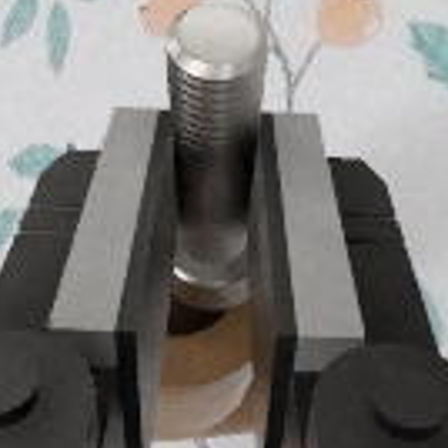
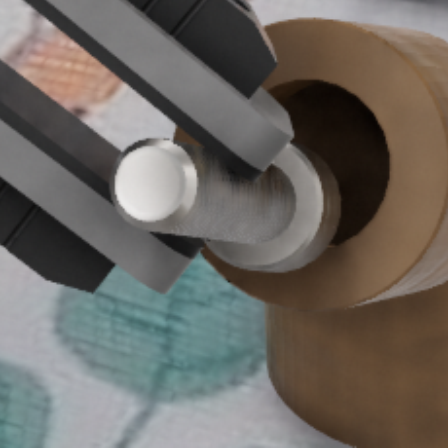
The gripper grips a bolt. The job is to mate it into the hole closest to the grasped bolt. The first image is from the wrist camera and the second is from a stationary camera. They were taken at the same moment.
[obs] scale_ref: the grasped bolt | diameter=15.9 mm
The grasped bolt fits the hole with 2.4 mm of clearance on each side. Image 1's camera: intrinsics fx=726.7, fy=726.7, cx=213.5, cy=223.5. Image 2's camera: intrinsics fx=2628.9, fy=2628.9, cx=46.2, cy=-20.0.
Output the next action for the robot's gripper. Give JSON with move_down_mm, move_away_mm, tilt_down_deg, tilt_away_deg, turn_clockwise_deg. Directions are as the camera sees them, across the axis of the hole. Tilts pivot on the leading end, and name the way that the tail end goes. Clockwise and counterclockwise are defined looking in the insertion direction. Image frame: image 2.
{"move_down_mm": -4.8, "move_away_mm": -3.3, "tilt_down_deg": 4, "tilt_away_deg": 3, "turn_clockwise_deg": 0}
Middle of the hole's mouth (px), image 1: (173, 272)
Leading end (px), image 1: (212, 264)
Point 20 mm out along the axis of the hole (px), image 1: (181, 206)
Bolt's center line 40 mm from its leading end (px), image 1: (215, 97)
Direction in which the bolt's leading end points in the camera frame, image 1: [-0.01, 0.48, 0.88]
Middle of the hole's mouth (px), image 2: (307, 164)
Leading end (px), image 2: (279, 206)
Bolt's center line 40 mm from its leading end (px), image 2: (178, 188)
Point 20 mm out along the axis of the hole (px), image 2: (254, 167)
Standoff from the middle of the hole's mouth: 2 mm
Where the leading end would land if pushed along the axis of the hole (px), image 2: (284, 205)
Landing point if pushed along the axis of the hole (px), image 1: (210, 270)
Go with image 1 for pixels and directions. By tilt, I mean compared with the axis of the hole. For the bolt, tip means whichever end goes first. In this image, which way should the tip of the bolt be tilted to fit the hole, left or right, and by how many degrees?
Left, 5 degrees
